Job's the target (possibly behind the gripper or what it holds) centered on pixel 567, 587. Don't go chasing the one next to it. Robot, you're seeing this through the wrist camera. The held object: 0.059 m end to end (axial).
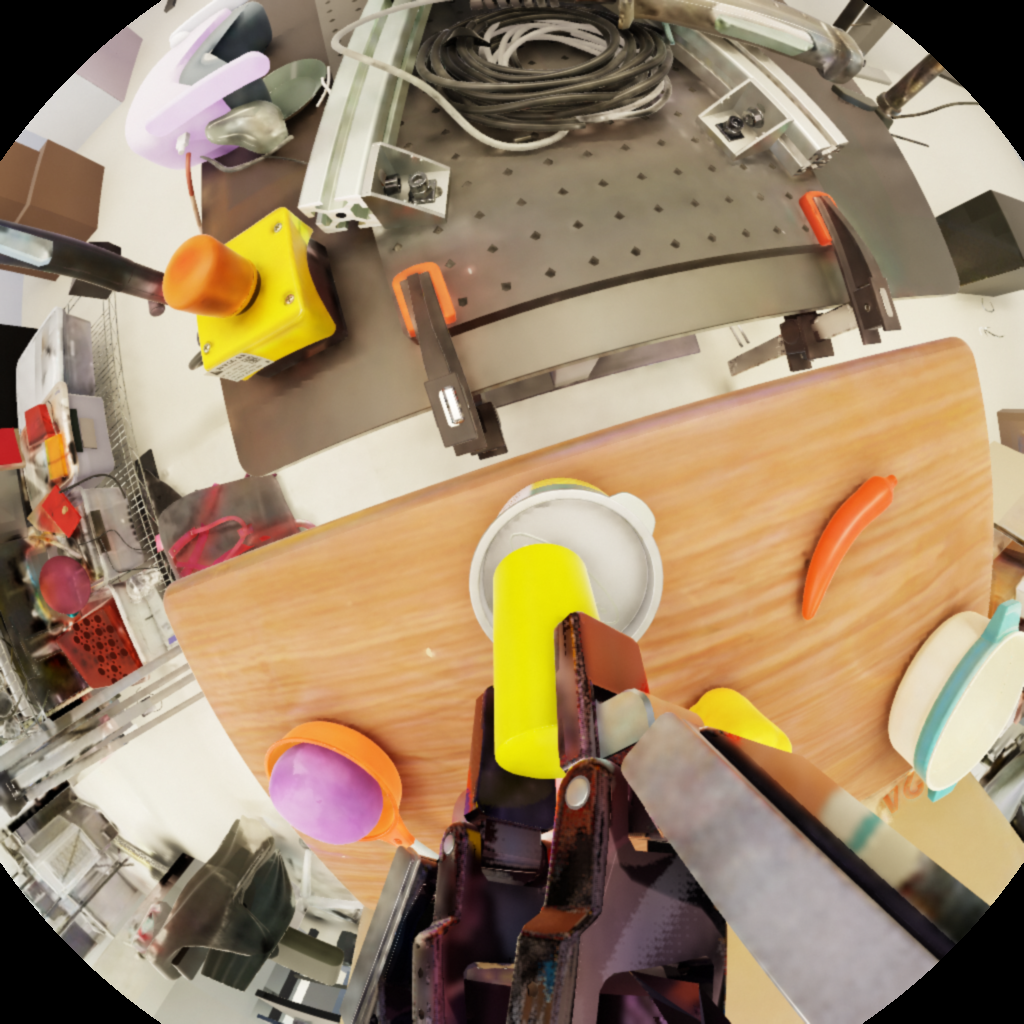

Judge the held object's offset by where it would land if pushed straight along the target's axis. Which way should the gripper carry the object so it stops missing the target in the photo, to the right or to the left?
It should carry it to the right.
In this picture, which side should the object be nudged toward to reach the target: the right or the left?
It should be nudged toward the right.
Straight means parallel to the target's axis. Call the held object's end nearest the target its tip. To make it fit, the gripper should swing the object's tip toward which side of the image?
Right
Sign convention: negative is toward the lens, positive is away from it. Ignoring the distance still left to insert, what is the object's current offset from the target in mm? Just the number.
-5.7
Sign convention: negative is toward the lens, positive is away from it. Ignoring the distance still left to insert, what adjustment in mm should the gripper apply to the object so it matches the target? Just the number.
5.7
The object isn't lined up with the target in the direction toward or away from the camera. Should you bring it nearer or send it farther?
Farther
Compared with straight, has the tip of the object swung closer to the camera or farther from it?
closer
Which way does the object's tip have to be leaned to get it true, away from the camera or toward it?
Away
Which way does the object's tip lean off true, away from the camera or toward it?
Toward
